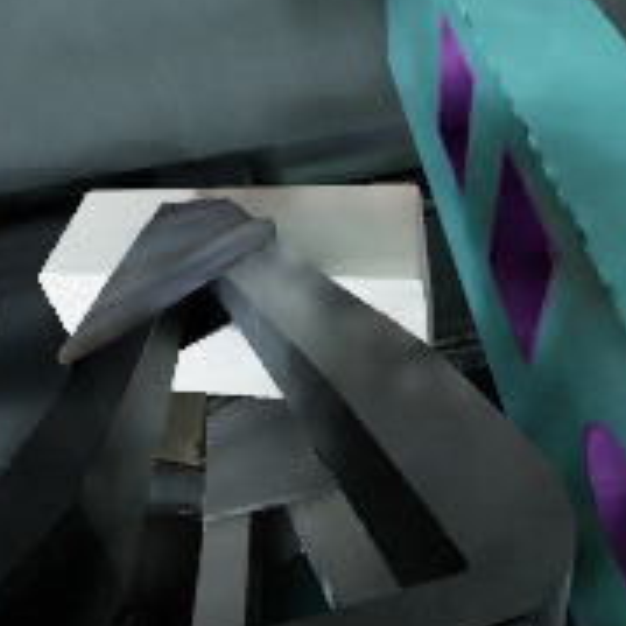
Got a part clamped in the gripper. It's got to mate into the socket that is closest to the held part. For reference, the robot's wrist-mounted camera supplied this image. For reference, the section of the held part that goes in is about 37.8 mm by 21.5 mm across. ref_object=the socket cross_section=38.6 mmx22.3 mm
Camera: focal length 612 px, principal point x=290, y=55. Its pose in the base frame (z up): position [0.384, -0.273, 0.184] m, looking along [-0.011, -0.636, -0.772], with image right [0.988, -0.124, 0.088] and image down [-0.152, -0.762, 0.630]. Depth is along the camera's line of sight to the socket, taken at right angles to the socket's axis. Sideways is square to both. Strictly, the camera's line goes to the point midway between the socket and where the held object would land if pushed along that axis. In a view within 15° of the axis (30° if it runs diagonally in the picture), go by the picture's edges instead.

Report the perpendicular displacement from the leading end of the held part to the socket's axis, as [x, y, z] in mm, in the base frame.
[0.0, 1.8, -4.3]
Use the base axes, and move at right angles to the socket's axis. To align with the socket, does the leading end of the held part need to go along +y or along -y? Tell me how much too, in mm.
+y, 1.8 mm
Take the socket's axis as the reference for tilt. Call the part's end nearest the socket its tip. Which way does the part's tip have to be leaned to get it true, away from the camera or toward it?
Away
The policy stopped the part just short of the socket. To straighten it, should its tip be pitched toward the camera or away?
Its tip should be pitched away from the camera.
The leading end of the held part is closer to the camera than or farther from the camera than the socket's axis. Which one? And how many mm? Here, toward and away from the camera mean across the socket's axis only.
Unclear from this view: probably between 3.0 mm closer and 8.0 mm farther. I'd look again from closer, or from another side.
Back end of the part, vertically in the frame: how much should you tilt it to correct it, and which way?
10°, down
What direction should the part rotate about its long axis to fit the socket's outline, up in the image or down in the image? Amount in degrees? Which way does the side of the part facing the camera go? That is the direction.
Down, 8°
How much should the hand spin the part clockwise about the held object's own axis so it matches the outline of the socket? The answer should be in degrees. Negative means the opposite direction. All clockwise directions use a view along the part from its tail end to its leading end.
+8
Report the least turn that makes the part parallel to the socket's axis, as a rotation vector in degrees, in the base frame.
[0, 13, -3]
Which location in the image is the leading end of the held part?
x=431, y=298
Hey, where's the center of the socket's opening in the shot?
x=516, y=259
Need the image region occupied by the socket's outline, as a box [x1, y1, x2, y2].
[488, 148, 556, 362]
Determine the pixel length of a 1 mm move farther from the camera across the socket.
1.5
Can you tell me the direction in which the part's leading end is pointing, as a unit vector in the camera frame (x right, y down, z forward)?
[0.98, -0.05, -0.21]
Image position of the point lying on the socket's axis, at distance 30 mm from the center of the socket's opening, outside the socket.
x=361, y=282
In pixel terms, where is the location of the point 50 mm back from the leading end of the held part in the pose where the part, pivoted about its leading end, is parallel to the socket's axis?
x=170, y=337
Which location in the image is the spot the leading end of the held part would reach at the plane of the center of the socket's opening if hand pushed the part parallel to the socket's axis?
x=523, y=284
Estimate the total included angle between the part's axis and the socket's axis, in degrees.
13°
